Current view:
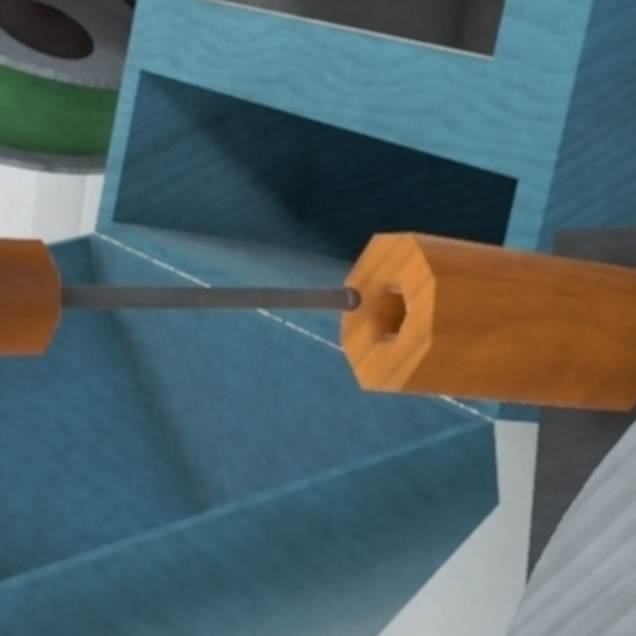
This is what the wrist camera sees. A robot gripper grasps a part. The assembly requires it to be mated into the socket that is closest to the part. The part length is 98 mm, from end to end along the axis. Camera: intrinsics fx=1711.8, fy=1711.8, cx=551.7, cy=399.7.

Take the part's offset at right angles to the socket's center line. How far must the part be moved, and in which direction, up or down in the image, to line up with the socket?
1.3 mm down

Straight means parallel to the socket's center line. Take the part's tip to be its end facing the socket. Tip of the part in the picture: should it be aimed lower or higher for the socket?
lower

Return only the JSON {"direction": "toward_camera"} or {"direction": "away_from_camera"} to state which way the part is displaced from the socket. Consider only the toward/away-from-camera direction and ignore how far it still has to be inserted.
{"direction": "away_from_camera"}

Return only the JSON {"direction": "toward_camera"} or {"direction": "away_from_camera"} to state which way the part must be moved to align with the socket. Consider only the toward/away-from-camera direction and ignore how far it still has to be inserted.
{"direction": "toward_camera"}

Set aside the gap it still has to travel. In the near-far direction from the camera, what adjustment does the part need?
Move it nearer the camera.
